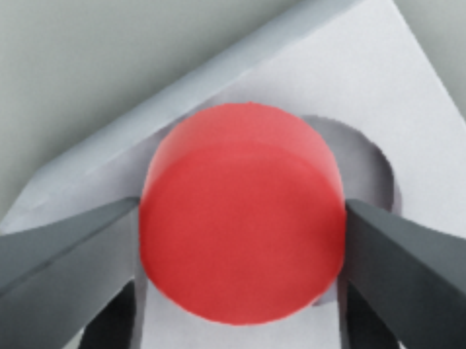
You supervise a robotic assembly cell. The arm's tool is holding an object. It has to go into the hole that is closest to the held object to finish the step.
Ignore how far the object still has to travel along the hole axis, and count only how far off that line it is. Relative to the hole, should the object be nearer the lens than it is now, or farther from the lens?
Farther
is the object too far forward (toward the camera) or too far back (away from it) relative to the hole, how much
too far forward, 5.8 mm
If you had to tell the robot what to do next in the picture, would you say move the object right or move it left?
I'd say move it right.
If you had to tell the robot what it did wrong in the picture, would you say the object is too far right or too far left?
I'd say it's too far left.
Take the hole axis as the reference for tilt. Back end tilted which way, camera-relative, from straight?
Away from the camera.
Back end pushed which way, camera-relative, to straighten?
Toward the camera.
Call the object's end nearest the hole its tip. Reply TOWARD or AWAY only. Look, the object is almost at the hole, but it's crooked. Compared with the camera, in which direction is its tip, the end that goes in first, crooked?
TOWARD
